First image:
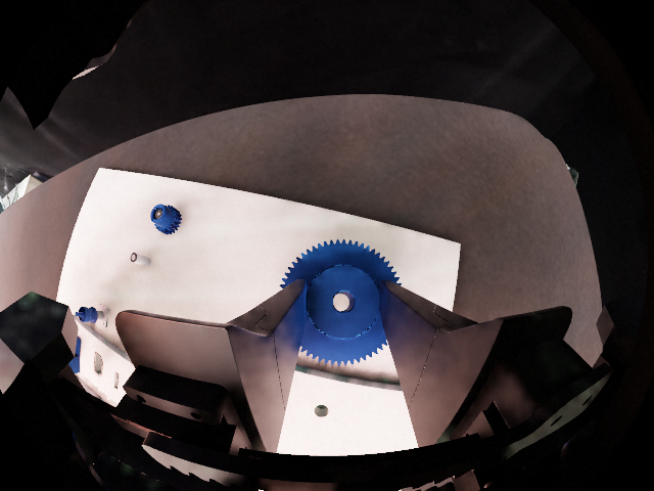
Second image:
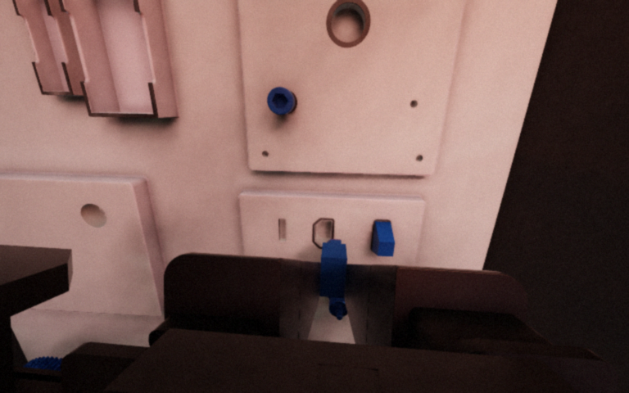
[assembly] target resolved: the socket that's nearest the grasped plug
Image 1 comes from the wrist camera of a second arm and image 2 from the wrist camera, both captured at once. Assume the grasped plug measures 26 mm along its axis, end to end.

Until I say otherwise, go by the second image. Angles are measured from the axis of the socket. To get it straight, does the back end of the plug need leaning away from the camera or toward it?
Away from the camera
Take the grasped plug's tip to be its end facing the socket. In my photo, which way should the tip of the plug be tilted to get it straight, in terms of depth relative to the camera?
Toward the camera
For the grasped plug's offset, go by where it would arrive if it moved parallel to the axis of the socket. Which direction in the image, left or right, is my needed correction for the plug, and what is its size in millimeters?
Left, 6 mm
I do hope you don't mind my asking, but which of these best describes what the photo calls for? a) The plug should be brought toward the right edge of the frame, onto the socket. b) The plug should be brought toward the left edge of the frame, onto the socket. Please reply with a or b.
b
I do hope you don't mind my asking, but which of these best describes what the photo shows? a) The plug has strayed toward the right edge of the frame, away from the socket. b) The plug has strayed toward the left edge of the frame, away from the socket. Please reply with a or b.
a
